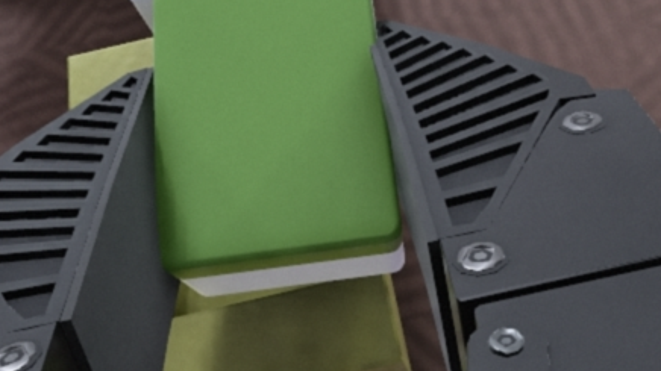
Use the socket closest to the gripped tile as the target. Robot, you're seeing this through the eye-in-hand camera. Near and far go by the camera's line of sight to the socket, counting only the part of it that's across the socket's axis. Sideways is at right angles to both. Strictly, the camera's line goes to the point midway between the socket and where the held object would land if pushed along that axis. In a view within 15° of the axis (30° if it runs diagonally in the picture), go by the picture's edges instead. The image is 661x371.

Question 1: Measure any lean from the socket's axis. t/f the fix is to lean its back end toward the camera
false
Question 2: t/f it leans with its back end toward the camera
true
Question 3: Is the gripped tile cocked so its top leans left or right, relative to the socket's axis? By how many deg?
0 degrees
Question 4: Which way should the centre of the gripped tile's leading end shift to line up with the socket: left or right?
Left
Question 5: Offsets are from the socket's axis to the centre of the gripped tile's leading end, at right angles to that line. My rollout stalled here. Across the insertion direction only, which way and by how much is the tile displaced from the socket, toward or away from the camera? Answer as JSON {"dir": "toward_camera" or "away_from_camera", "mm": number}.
{"dir": "toward_camera", "mm": 8.8}
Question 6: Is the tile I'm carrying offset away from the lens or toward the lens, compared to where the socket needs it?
It's offset toward the lens.
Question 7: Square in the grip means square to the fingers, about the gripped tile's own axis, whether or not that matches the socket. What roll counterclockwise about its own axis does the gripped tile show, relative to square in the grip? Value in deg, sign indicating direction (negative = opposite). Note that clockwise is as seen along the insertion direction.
-5
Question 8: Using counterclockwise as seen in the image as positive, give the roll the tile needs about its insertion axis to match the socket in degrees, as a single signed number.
5
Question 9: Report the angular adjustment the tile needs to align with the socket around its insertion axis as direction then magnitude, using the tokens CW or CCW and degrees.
CCW 5
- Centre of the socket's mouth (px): (225, 177)
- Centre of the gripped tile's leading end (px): (291, 149)
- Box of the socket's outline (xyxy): [127, 49, 339, 324]
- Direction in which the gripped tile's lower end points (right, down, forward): [0.04, 0.39, 0.92]
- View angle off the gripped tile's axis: 21 degrees
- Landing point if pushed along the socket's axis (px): (304, 176)
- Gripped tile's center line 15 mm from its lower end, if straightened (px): (273, 113)
